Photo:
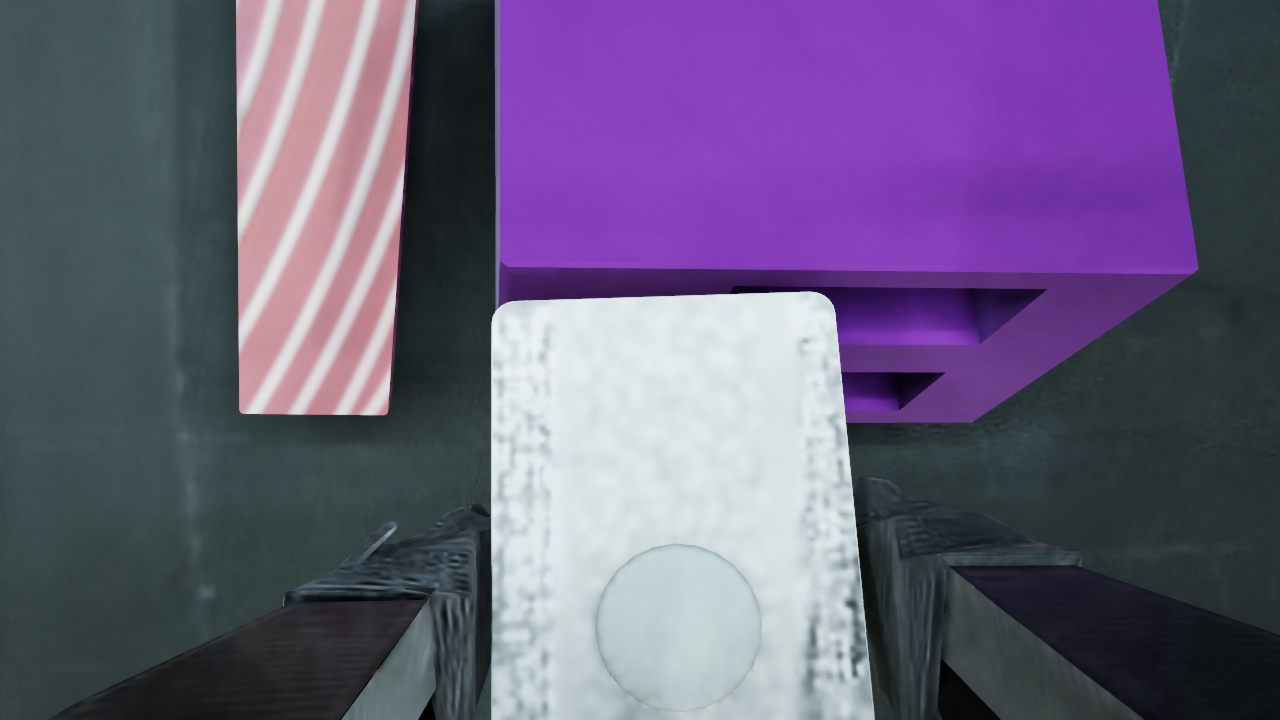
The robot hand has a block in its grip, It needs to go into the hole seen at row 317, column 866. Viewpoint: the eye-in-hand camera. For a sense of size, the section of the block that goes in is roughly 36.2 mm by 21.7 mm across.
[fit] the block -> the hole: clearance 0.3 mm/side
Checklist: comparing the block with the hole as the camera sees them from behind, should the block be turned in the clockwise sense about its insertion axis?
Yes
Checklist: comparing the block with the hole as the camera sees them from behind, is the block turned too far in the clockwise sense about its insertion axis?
No
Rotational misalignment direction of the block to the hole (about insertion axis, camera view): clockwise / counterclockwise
counterclockwise
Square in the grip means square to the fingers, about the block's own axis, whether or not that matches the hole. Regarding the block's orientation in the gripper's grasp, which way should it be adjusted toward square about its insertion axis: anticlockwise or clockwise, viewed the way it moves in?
Clockwise
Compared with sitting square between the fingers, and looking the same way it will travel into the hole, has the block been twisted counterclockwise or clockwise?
counterclockwise
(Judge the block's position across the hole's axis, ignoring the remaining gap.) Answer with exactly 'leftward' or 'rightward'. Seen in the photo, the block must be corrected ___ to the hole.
rightward
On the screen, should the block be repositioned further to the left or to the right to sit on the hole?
It should be repositioned further to the right.
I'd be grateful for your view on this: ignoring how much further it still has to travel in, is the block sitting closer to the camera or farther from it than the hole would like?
closer
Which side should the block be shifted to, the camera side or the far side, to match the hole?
The far side, 13 mm.
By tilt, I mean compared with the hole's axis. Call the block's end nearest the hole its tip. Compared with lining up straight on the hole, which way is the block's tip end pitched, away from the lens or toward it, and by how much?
Away from the lens, 5°
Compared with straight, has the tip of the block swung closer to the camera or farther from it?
farther
